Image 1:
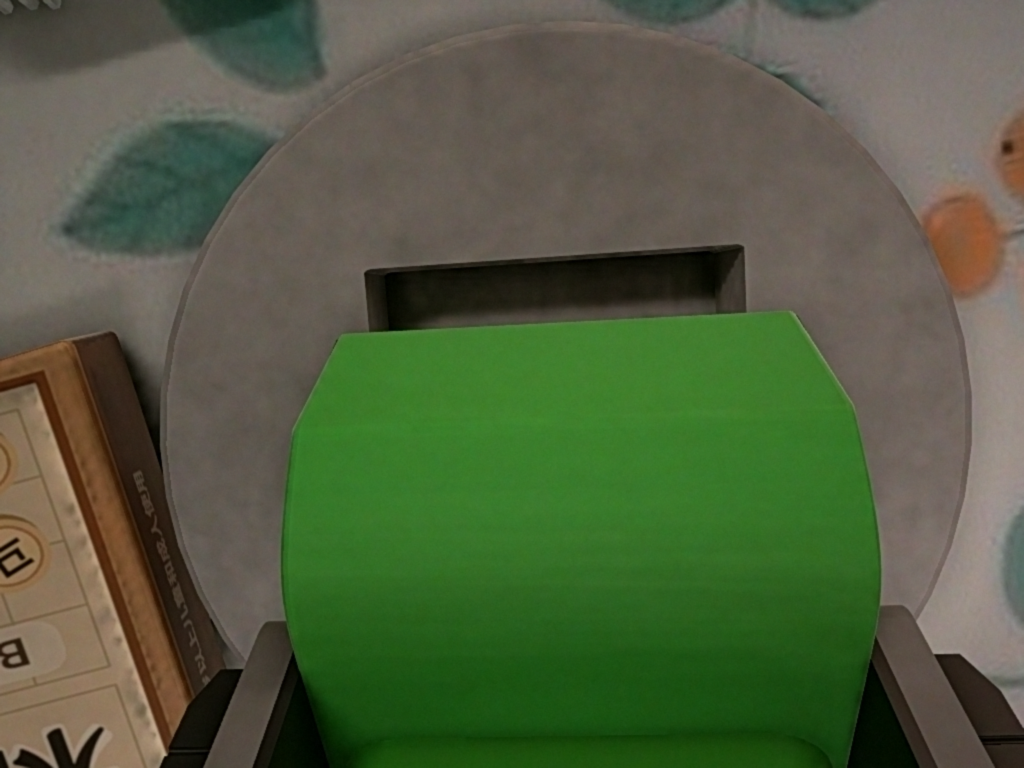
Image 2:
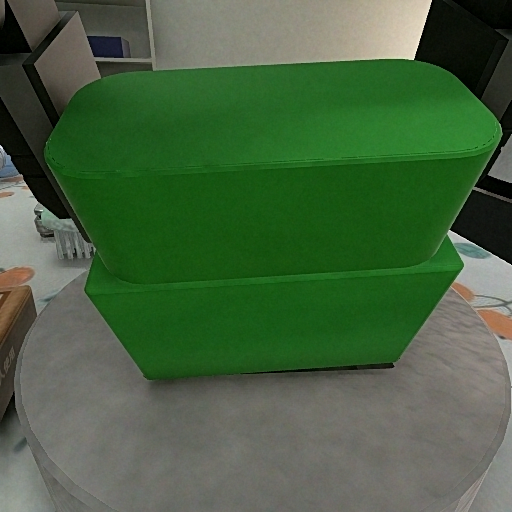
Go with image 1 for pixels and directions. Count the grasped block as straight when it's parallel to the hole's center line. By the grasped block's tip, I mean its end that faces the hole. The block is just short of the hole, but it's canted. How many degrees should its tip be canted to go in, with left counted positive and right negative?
+1.9°
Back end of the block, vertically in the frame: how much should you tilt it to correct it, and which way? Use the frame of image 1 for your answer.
23.6°, up
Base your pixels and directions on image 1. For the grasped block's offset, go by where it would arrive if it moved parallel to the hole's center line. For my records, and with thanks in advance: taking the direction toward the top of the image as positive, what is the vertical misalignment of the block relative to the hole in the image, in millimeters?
-6.2 mm
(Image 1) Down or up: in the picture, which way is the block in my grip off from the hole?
down
